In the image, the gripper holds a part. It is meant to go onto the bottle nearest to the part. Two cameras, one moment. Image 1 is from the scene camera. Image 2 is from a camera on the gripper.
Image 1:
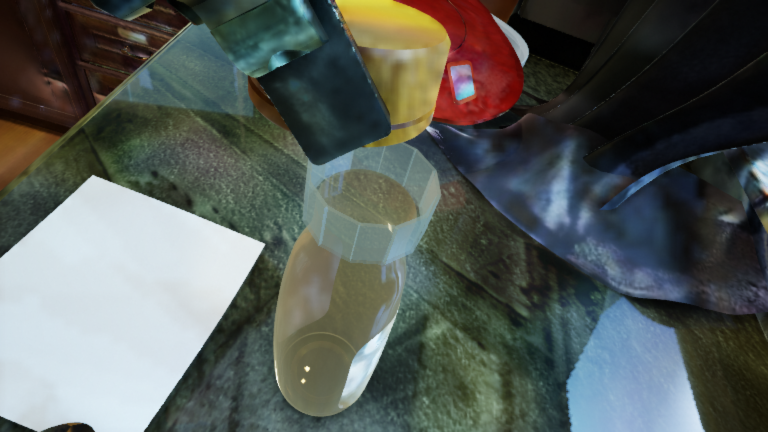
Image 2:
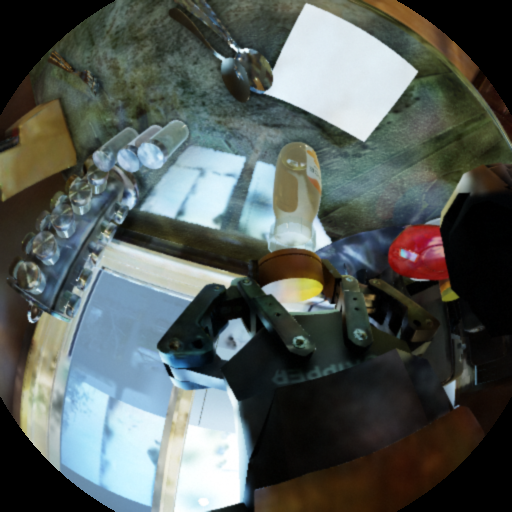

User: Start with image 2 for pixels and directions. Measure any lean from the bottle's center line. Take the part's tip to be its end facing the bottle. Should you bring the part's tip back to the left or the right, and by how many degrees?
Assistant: The right, 10°
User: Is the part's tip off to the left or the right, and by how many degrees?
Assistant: The left, 10°
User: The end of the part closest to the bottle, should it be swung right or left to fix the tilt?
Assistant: It should be swung right.
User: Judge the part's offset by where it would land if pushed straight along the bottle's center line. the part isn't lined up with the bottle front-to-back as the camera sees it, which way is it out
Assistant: forward, toward the camera
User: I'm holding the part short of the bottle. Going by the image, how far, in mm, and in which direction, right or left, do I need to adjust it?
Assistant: 1.0 mm, right
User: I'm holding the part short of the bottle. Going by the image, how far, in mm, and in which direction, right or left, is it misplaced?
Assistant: 1.0 mm, left
